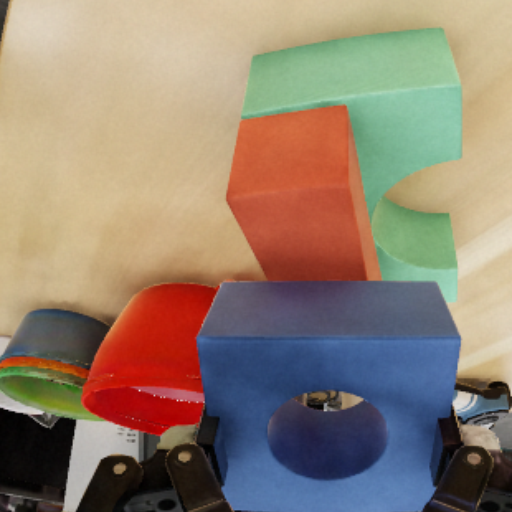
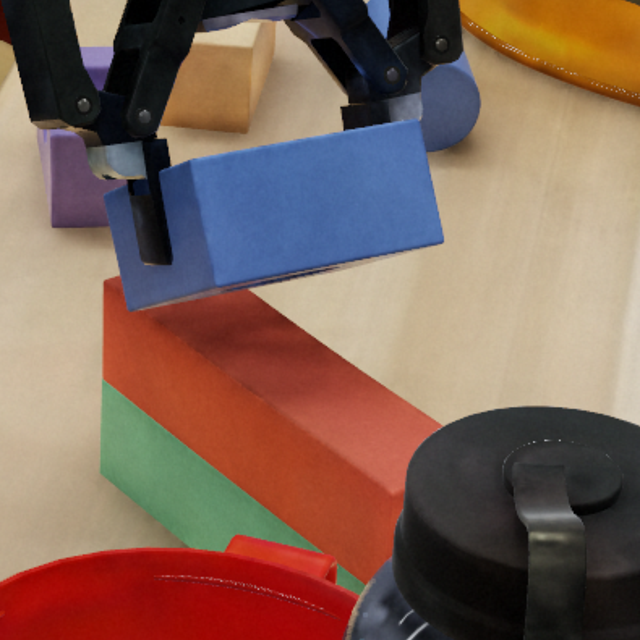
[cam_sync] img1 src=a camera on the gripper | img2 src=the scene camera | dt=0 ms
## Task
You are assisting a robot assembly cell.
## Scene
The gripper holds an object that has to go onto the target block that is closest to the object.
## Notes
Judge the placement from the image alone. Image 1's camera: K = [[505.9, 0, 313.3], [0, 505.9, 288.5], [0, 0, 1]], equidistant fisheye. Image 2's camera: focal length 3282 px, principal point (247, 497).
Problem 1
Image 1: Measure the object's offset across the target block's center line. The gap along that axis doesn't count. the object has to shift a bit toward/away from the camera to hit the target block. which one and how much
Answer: away, 5.4 mm
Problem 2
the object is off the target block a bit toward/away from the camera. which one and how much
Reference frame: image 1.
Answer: toward, 5.4 mm
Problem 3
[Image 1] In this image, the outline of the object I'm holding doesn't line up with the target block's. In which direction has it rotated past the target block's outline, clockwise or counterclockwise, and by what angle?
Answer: Clockwise, 11°.
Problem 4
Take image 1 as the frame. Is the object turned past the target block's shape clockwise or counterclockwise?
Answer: clockwise
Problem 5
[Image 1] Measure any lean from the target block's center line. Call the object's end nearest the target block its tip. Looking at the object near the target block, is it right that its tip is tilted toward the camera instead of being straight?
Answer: No
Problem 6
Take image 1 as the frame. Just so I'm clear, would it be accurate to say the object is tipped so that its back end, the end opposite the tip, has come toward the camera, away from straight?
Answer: Yes
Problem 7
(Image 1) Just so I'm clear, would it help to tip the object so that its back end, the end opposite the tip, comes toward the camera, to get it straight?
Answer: No
